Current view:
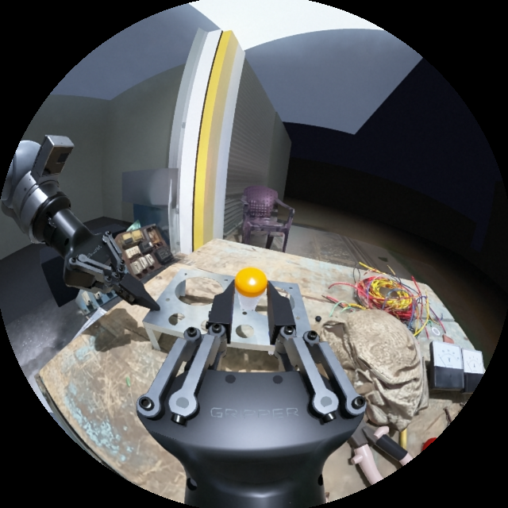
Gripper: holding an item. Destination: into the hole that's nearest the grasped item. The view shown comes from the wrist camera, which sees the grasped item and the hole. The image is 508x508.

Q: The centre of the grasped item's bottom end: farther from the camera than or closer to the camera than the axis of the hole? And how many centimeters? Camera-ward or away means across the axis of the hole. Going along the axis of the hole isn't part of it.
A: farther, 0.40 cm
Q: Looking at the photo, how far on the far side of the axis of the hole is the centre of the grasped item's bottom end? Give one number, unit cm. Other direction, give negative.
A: 0.40
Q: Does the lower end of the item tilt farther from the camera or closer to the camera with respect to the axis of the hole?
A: farther
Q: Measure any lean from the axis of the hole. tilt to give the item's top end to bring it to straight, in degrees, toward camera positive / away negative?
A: -20°
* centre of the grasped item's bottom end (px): [247, 306]
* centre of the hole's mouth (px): [244, 331]
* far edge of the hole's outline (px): [245, 324]
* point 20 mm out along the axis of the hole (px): [246, 319]
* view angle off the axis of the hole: 41°
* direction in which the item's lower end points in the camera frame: [-0.09, 0.71, 0.70]
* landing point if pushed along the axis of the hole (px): [244, 328]
